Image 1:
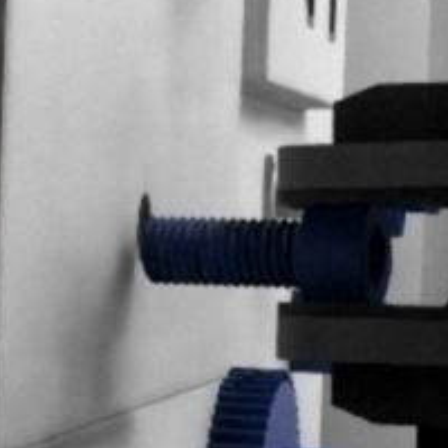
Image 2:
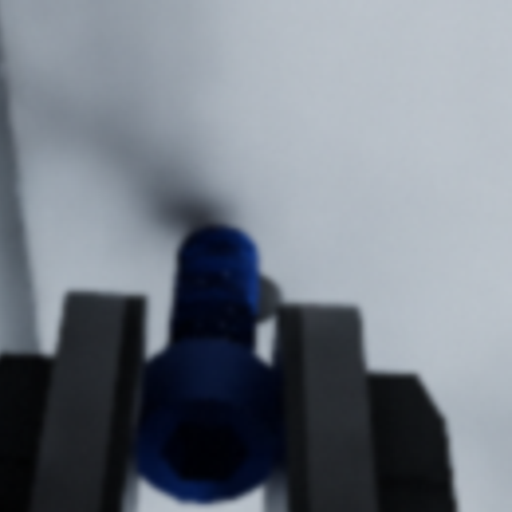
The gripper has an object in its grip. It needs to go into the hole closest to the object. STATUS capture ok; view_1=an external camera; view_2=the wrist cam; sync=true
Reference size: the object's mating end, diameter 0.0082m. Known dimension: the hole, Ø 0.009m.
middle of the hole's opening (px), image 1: (144, 229)
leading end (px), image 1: (152, 250)
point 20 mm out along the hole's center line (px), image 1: (305, 235)
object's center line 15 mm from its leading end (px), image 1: (271, 253)
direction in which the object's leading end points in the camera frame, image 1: [-0.89, -0.02, 0.46]
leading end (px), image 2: (218, 256)
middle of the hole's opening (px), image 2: (240, 299)
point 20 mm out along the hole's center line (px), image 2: (229, 453)
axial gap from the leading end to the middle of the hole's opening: 3 mm
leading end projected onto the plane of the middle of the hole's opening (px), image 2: (219, 236)
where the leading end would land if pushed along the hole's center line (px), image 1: (129, 249)
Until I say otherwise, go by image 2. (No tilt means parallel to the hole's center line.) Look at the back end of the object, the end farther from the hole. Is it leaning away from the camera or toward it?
Toward it
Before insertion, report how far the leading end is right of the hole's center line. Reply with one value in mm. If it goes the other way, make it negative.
-3
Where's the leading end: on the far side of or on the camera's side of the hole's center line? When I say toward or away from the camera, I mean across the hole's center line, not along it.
camera's side
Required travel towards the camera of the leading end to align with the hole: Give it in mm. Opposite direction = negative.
-10
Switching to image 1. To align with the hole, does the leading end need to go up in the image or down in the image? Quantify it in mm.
2 mm up
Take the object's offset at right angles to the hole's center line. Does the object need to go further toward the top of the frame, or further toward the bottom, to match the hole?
Further toward the top
